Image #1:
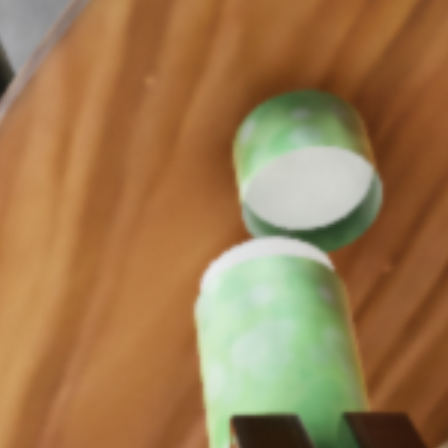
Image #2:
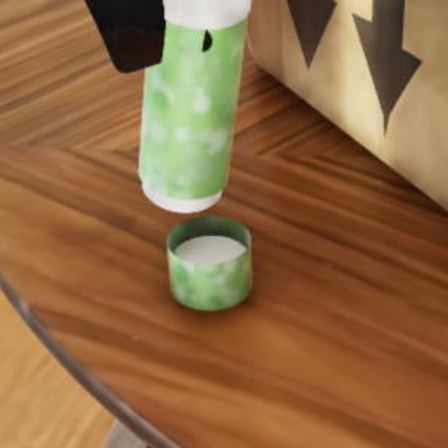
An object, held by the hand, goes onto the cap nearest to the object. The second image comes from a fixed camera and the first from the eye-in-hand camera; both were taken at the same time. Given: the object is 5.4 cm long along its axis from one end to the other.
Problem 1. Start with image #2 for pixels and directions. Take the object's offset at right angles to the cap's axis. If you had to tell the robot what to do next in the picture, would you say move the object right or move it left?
I'd say move it right.
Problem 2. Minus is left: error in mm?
-5 mm
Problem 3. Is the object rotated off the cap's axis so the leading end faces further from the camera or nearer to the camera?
Further
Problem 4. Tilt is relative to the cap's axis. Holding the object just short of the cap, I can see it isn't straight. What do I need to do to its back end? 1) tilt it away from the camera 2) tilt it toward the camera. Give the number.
1
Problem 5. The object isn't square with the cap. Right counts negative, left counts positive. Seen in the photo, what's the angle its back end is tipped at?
-7°
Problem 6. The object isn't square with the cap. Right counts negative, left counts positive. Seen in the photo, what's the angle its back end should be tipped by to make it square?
7°
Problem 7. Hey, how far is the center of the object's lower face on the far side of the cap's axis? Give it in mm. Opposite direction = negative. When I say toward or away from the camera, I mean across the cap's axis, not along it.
-7
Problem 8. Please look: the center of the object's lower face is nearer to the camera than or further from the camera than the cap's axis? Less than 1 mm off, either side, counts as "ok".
Nearer
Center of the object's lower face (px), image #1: (266, 277)
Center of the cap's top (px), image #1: (307, 181)
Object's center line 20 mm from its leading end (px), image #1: (288, 408)
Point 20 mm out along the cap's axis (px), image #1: (329, 279)
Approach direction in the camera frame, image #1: [0.02, -0.65, 0.76]
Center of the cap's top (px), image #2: (210, 257)
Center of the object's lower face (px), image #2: (181, 192)
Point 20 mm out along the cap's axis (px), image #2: (205, 180)
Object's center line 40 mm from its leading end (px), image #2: (196, 15)
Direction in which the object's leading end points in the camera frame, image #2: [-0.08, 0.73, 0.68]
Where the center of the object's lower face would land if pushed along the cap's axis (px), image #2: (187, 277)
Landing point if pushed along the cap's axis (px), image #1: (247, 168)
